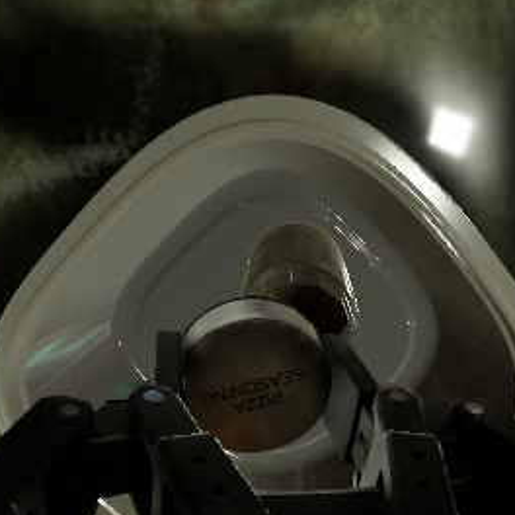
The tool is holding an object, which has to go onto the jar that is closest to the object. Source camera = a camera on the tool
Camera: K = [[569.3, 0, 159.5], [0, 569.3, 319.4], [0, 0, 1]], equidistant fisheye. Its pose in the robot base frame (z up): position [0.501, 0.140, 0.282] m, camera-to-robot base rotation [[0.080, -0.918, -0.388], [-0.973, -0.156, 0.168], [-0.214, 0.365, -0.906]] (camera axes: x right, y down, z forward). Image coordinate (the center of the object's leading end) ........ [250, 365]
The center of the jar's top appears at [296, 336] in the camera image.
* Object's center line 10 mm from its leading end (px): [253, 383]
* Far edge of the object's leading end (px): [245, 427]
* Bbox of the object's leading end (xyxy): [174, 295, 324, 427]
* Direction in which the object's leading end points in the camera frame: [0.06, -0.42, 0.91]
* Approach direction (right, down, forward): [0.21, -0.36, 0.91]
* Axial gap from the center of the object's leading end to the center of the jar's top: 14 mm
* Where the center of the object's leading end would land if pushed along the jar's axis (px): [253, 346]
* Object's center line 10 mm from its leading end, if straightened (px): [247, 381]
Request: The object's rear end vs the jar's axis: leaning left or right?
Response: Right
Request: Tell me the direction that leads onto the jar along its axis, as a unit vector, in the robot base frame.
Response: [0.00, 0.00, -1.00]
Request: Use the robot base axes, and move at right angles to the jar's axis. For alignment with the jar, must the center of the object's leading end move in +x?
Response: Yes
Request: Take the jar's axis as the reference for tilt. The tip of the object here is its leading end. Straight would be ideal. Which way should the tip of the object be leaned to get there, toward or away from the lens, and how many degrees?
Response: Away from the lens, 3°
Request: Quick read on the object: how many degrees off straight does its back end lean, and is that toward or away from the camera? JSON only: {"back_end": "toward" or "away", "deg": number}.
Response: {"back_end": "away", "deg": 3}
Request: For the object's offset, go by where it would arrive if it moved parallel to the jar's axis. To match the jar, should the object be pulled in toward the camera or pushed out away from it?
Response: Pulled in
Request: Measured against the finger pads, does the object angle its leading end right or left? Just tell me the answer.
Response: Right
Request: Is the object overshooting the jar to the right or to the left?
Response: left
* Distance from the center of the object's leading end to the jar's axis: 14 mm
